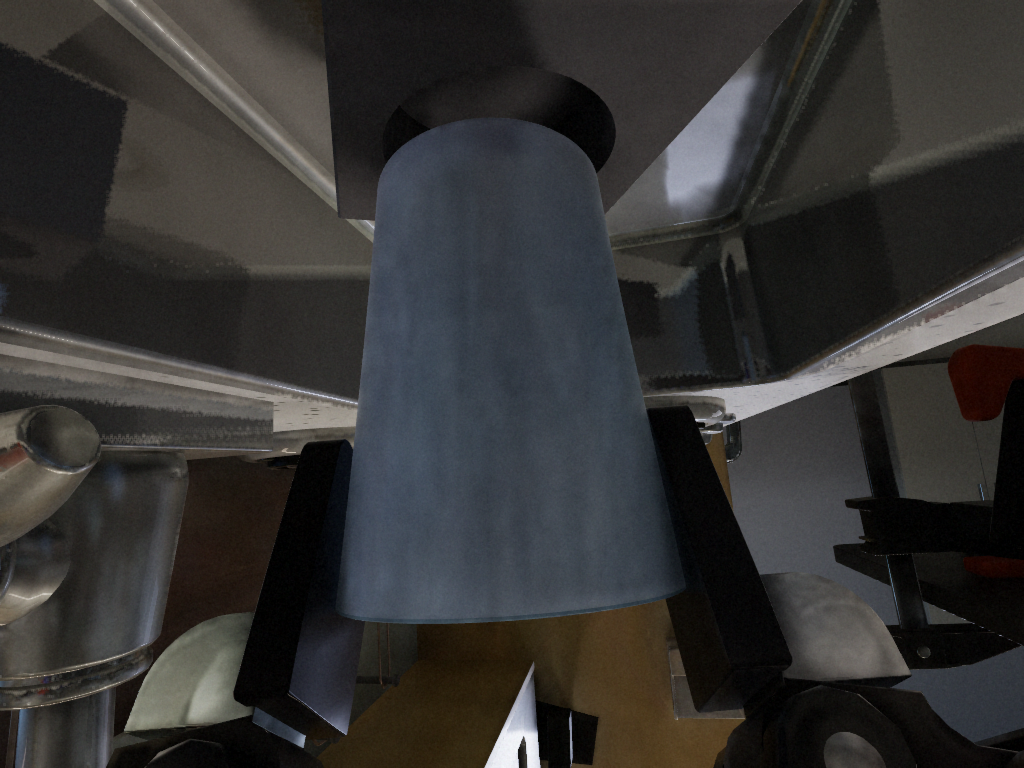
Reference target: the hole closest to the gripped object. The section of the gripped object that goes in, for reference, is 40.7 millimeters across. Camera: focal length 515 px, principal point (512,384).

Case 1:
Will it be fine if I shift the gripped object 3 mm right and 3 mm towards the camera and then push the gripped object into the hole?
No. That move goes the wrong way. Swing the gripped object's tail end 6° away from the camera, pivoting on its leading end. Move the gripped object 3 mm right and 3 mm away from the camera. Then slide it straight in.
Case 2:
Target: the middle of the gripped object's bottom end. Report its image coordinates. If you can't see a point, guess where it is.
(488,196)
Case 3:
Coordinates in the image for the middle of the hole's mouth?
(499,154)
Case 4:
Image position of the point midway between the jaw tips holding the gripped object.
(500,436)
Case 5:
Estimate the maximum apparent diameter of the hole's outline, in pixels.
234 px
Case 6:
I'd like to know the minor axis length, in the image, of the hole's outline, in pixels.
144 px
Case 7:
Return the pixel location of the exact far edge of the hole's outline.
(502,211)
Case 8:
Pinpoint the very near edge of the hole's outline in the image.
(495,65)
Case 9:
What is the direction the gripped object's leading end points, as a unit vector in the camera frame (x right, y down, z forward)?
[-0.06, -0.96, 0.27]
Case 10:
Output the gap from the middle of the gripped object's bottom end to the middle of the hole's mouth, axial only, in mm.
10 mm
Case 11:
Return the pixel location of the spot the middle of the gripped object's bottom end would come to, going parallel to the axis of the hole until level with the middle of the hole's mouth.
(485,145)
